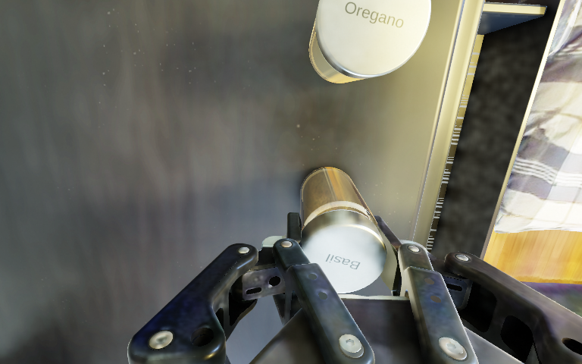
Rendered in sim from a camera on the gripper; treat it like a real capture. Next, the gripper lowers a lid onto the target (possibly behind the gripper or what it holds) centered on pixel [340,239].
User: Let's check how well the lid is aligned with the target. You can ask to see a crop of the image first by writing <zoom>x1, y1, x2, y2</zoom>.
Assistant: <zoom>280, 140, 440, 300</zoom>
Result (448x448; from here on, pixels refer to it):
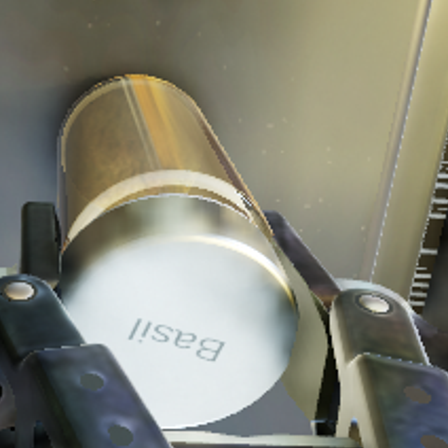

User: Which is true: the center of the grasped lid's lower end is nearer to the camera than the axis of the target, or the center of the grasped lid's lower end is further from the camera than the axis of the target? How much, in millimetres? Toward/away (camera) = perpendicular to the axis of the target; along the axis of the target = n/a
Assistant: further, 0.3 mm

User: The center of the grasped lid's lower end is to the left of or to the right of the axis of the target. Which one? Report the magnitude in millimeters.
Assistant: left, 1.8 mm

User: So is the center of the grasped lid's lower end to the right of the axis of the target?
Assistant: no

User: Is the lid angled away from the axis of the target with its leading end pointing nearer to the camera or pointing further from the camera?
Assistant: nearer

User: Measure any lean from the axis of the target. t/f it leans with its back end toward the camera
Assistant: false
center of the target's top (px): (169, 276)
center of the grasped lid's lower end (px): (164, 291)
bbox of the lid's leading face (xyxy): [51, 192, 279, 378]
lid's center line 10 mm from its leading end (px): (172, 325)
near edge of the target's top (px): (143, 180)
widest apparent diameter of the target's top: 215 px
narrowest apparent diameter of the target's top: 188 px
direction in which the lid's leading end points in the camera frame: [0.00, -0.42, 0.91]
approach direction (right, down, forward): [0.02, -0.31, 0.95]
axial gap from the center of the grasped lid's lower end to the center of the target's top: 4.3 mm
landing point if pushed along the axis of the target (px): (161, 279)
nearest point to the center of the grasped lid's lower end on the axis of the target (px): (173, 288)
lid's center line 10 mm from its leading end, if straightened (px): (172, 320)
